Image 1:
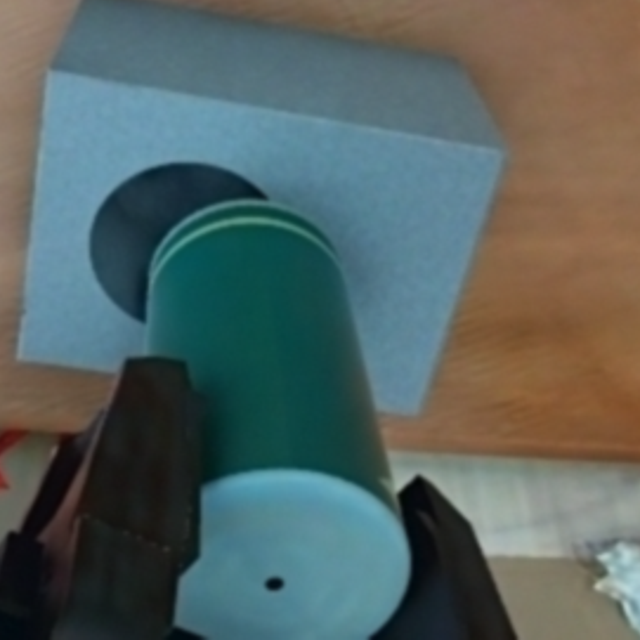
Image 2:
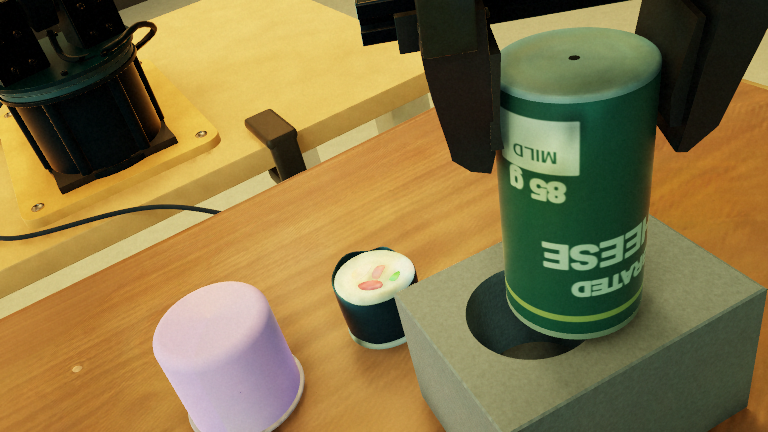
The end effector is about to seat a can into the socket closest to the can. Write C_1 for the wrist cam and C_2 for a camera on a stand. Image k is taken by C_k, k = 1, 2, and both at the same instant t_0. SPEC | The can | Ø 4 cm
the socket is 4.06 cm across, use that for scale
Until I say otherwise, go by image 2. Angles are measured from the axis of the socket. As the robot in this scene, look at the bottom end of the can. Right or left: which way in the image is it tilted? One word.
left
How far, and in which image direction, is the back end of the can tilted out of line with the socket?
2.7° to the right
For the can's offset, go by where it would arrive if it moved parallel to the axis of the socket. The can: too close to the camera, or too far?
Too far
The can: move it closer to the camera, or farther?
Closer
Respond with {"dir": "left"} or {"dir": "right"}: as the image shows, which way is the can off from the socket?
{"dir": "right"}
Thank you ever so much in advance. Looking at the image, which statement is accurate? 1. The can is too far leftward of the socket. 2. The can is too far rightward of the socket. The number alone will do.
2
